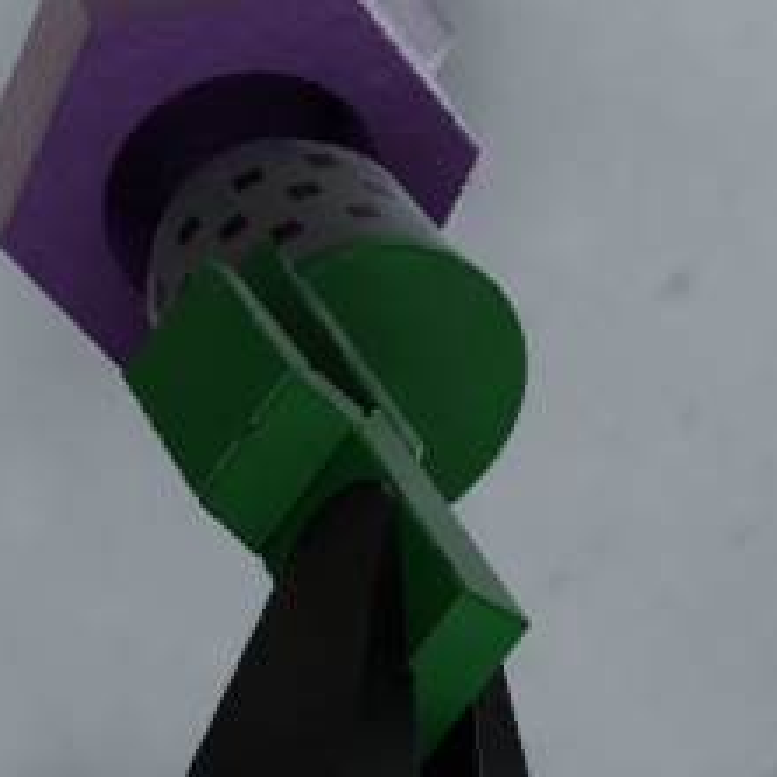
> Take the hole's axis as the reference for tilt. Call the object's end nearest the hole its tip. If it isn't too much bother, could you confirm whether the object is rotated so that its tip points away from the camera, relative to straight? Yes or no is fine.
Yes
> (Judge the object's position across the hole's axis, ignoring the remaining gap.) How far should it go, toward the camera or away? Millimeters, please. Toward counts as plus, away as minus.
+2.0 mm
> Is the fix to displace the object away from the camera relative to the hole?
No
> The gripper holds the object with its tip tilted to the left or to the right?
The tip is tilted to the left.
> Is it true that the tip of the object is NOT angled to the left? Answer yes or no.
no
